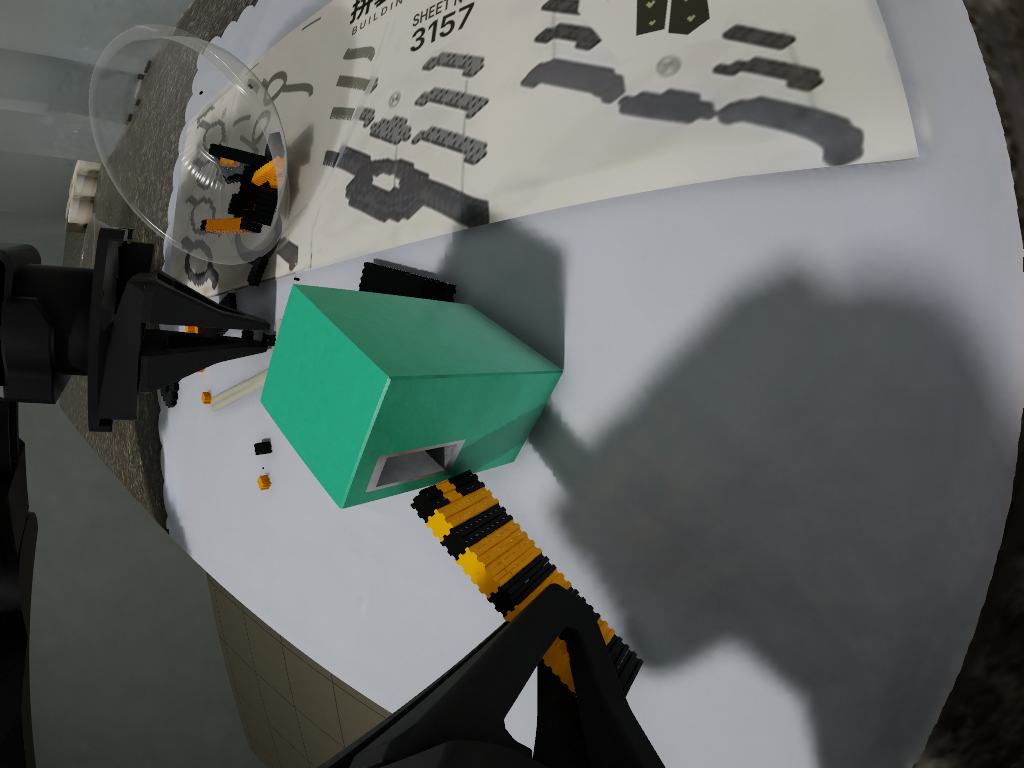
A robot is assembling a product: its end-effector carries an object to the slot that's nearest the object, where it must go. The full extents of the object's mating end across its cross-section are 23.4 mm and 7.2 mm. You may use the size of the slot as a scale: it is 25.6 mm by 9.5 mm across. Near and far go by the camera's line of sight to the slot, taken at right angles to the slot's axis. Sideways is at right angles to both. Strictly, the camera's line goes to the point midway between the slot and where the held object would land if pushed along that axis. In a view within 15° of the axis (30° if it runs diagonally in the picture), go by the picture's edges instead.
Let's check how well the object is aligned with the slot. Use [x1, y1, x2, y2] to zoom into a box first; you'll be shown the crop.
[340, 390, 610, 660]
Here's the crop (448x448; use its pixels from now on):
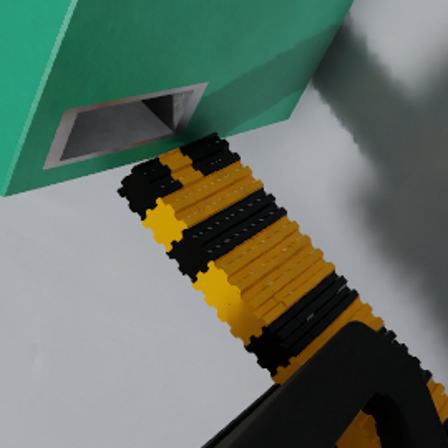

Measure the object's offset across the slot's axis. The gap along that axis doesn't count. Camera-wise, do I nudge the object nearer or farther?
nearer

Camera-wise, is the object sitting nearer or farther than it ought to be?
farther

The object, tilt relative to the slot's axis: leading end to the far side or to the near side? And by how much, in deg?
Near side, 13°

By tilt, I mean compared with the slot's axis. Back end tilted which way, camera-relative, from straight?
Away from the camera.

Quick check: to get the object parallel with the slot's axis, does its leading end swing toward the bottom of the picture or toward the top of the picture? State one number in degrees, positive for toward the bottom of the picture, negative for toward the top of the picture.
7

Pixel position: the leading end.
[167, 158]

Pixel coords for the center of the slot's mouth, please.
[130, 123]

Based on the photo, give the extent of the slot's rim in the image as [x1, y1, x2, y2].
[58, 89, 194, 161]

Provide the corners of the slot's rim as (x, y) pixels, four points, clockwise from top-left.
[78, 112], [194, 89], [173, 133], [58, 161]

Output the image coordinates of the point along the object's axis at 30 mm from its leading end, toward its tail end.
[282, 296]

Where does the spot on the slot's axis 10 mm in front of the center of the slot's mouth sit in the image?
[171, 164]

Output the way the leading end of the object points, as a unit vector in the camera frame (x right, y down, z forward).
[-0.65, -0.71, 0.28]

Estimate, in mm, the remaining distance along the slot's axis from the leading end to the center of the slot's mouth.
2 mm

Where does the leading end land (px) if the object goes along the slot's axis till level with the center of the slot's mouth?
[158, 149]

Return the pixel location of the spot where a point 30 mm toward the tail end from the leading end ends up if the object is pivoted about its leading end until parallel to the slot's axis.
[293, 278]

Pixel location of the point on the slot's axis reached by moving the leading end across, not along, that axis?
[139, 133]
